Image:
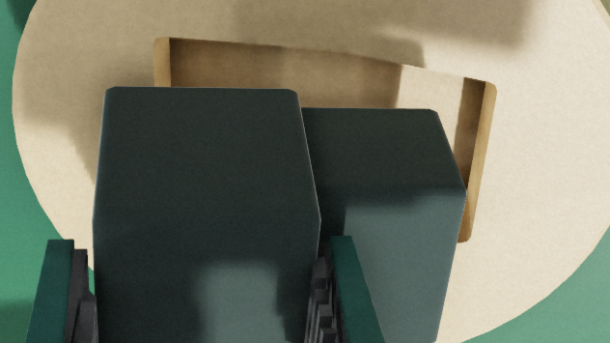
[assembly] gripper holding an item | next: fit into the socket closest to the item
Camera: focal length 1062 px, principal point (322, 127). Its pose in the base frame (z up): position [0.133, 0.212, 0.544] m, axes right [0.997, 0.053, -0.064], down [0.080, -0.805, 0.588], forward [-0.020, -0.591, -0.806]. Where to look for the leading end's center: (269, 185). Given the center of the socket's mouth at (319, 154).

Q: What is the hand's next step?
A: Swing the item's tail end 10 deg left and 3 deg farther from the camera, pivoting on its leading end. Twist it 2 deg counterclockwise, as seen from its tail end. Shift the item 9.1 mm right and 2.0 mm closer to the camera. Then guide it straight in.
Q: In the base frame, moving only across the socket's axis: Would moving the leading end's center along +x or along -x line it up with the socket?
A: +x
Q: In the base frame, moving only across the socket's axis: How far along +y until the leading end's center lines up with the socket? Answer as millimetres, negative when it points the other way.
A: 1.3
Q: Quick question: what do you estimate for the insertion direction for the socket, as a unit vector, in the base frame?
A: [0.00, 0.00, -1.00]
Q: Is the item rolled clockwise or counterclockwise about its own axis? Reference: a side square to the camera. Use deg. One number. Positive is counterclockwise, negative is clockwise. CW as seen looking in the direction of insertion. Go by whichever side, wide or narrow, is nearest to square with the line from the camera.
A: -9
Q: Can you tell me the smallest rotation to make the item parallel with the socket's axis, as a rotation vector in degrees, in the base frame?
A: [2, -10, 0]
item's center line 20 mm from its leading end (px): (277, 253)
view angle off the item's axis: 38 deg
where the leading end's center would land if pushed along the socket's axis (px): (274, 156)
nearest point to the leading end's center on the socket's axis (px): (316, 184)
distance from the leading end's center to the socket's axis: 9.3 mm
